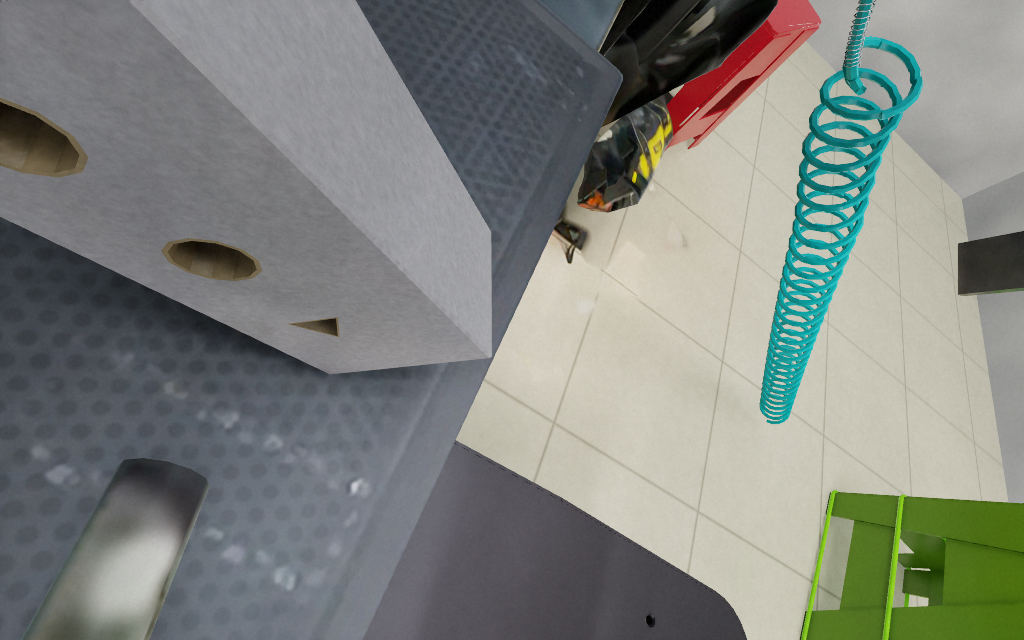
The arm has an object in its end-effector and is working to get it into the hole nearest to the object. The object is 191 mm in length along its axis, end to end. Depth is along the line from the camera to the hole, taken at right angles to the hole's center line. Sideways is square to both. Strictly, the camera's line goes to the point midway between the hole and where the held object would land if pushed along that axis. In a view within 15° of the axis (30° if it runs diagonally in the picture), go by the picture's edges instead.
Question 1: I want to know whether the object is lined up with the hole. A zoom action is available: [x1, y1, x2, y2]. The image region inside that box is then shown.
[0, 30, 610, 640]
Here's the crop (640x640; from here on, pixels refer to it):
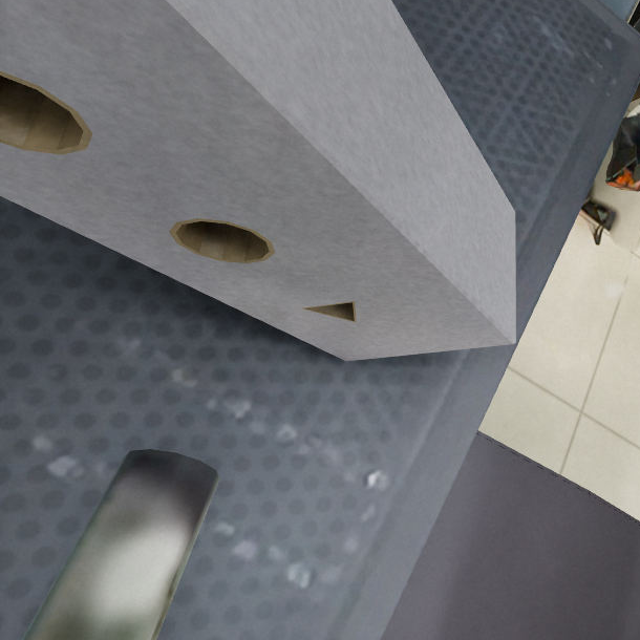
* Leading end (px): [173, 467]
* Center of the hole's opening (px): [224, 242]
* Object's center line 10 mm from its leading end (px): [132, 551]
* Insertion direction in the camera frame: [-0.02, -0.93, 0.38]
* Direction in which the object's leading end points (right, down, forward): [0.05, -0.77, 0.64]
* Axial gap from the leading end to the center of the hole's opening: 32.0 mm
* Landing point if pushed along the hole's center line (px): [222, 242]
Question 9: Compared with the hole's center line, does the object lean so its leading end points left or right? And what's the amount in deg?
13° right
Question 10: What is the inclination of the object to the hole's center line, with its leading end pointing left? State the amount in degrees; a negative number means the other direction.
-13
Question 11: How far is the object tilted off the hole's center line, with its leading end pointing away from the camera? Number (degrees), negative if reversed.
13
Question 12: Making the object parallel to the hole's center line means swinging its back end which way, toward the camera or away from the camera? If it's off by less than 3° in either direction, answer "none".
Away
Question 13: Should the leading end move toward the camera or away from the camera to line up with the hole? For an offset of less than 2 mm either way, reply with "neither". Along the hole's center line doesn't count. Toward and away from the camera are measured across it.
neither
